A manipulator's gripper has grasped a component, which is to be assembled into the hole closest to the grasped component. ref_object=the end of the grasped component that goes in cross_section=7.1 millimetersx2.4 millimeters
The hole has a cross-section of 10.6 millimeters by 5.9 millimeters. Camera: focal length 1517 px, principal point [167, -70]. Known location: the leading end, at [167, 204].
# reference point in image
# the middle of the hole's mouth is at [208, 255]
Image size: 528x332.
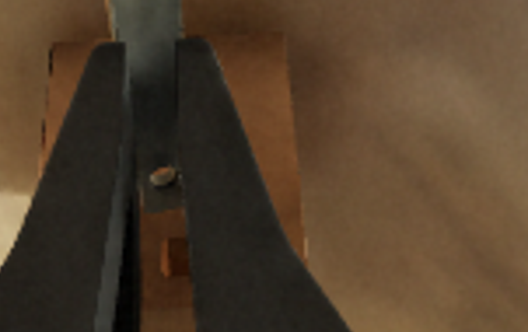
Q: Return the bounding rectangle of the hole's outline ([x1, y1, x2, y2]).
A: [161, 234, 257, 277]

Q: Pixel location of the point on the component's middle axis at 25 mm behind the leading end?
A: [149, 28]

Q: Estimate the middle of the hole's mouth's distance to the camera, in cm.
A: 17.4 cm

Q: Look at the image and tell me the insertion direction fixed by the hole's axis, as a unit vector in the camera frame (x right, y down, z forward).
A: [0.05, 0.82, 0.56]

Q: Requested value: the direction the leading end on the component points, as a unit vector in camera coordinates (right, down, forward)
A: [0.07, 0.82, 0.57]

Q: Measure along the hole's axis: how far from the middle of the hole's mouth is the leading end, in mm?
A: 6.8 mm

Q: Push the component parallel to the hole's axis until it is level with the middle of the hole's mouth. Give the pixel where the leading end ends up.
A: [171, 247]

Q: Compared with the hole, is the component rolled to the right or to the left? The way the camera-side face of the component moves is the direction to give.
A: Right

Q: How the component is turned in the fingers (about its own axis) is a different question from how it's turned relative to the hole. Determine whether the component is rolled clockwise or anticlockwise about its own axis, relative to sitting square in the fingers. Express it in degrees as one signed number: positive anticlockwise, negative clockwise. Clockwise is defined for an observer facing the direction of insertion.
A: 14

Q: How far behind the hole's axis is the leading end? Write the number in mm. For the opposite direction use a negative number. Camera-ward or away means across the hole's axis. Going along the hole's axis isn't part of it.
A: 1.6

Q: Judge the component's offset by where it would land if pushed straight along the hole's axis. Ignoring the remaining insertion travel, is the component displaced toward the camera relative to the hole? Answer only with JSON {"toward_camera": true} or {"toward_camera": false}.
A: {"toward_camera": false}
